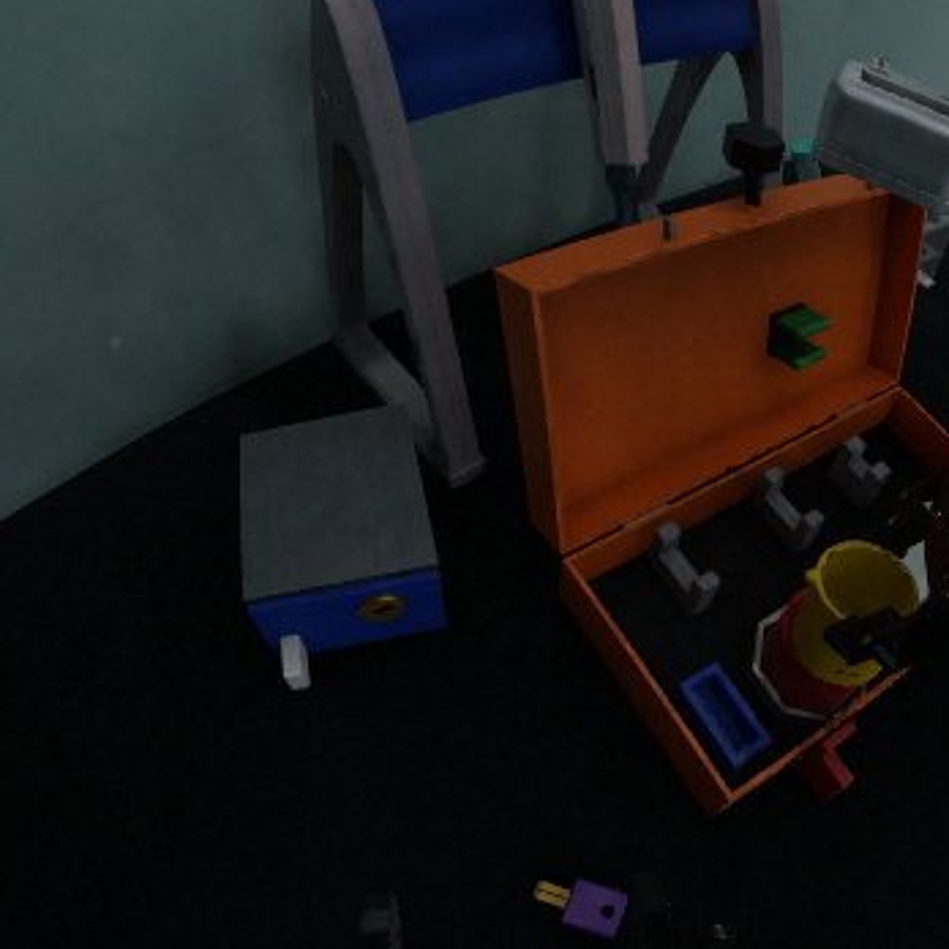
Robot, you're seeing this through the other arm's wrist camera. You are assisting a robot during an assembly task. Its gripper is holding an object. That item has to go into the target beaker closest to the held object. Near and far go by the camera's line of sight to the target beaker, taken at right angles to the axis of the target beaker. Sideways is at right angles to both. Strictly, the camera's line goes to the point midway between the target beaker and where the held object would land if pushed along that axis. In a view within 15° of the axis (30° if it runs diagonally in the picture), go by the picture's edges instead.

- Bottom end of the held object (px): [839, 641]
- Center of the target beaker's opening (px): [834, 633]
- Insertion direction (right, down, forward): [0.06, 0.53, 0.84]
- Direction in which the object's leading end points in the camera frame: [0.12, 0.64, 0.76]
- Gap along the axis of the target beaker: 14.7 mm
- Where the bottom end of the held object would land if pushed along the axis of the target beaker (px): [827, 654]
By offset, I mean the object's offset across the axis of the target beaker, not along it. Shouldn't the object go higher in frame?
Yes
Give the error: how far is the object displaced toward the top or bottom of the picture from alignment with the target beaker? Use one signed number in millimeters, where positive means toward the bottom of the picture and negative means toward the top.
+4.2 mm
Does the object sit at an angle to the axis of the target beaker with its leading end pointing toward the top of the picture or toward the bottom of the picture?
Down
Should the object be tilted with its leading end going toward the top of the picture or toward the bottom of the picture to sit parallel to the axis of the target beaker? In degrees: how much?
Up, 8°
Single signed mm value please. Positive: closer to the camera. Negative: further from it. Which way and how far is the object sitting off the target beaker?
11.9
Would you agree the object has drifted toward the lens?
Yes
